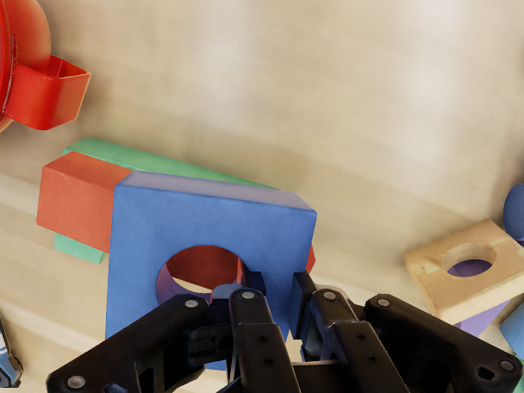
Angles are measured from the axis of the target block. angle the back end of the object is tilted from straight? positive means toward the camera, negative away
+10°
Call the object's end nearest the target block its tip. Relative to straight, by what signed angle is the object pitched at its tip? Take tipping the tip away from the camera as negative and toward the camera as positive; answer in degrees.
-10°
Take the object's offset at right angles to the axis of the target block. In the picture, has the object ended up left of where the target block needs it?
No
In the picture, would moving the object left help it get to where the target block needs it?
Yes
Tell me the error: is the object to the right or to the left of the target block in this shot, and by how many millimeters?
To the right, 20.1 millimeters
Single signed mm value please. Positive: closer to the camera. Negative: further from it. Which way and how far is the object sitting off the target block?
8.3
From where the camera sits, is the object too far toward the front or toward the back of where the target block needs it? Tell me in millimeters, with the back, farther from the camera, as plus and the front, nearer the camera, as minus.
-8.3 mm
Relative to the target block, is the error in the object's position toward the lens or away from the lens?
Toward the lens
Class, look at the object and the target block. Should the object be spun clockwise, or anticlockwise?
clockwise
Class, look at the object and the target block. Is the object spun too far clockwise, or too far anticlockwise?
anticlockwise
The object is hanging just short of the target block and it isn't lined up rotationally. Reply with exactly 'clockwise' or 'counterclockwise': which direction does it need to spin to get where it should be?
clockwise
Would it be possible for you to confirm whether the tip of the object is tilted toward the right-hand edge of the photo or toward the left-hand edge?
It is tilted toward the left-hand edge.
